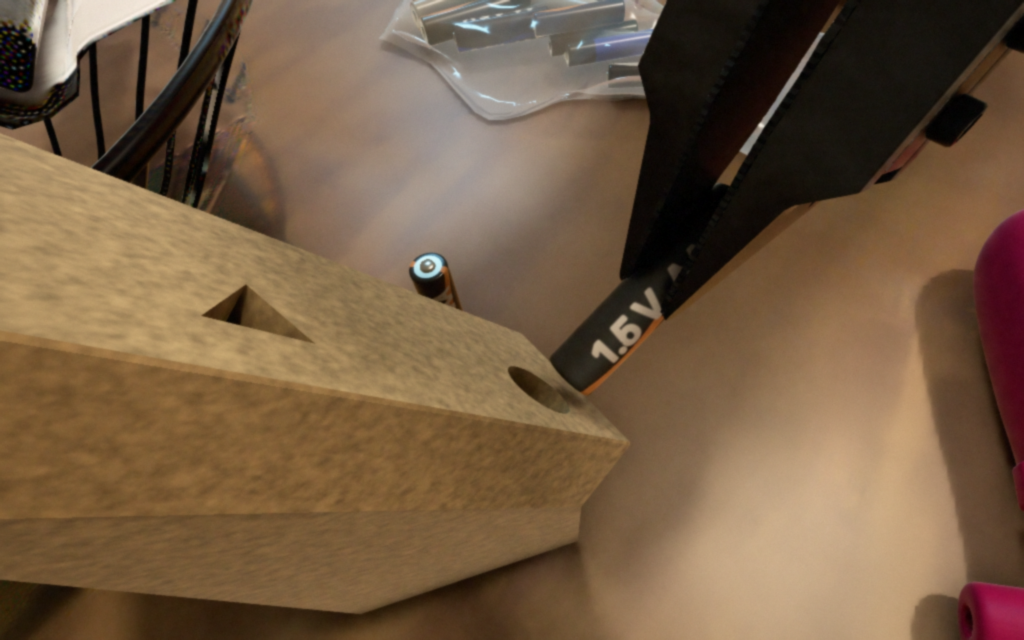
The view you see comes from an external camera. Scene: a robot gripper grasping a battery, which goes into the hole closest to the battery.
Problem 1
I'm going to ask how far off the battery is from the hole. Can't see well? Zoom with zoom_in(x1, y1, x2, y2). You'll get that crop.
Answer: zoom_in(430, 130, 720, 420)
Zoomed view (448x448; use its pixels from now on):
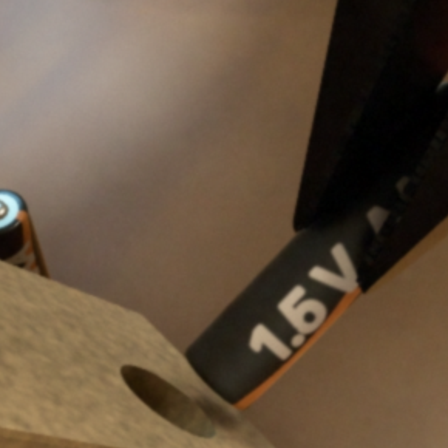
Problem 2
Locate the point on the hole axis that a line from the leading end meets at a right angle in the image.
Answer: (182, 380)
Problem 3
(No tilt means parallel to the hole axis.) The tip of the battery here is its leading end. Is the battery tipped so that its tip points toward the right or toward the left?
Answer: Its tip points toward the left.
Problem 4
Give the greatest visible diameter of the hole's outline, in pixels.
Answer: 116 px
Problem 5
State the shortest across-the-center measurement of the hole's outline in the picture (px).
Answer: 32 px
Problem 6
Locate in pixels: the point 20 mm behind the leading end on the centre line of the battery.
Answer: (328, 263)
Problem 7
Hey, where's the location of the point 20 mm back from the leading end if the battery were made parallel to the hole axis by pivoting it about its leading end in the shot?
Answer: (310, 248)
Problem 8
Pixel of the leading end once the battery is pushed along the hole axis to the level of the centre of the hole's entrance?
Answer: (197, 402)
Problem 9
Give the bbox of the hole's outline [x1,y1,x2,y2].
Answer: [120, 365, 215, 438]
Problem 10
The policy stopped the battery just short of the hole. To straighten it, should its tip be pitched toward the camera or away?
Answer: Its tip should be pitched away from the camera.
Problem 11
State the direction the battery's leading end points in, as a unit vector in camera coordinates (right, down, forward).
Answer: [-0.67, 0.72, 0.16]
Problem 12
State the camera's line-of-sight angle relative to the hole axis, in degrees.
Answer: 74°
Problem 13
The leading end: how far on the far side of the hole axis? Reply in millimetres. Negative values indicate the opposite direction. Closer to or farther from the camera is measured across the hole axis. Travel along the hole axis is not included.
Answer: 6.9
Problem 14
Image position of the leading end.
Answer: (211, 383)
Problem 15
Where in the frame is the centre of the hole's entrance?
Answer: (168, 400)
